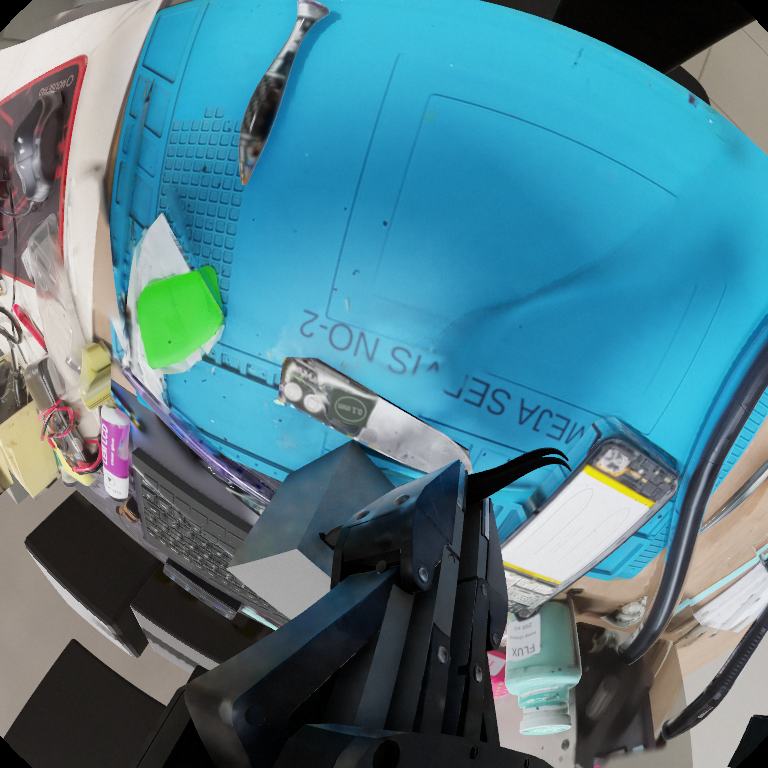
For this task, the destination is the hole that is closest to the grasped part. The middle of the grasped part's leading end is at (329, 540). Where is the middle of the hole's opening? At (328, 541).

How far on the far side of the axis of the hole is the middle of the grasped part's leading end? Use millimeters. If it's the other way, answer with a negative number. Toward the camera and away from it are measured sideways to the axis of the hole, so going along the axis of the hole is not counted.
-1.7

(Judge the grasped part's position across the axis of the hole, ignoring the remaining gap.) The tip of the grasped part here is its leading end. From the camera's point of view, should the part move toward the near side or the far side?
Toward the far side.

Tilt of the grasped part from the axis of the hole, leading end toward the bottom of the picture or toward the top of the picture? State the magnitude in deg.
0.7 degrees up

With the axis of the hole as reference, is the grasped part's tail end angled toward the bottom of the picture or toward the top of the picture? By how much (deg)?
0.7 degrees down

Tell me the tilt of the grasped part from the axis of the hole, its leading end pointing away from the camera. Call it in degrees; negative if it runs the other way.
0.3

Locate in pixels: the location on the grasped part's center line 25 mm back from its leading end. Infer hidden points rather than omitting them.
(371, 527)

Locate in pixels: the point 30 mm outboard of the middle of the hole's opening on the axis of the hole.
(379, 524)

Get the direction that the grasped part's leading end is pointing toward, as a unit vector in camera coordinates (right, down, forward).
[-0.77, 0.47, 0.43]

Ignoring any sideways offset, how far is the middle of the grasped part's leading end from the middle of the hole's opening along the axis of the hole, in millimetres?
2.3 mm

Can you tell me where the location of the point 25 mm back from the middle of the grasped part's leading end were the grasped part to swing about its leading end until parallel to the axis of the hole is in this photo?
(371, 526)

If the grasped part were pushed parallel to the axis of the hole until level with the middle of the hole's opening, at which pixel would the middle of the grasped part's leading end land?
(325, 542)
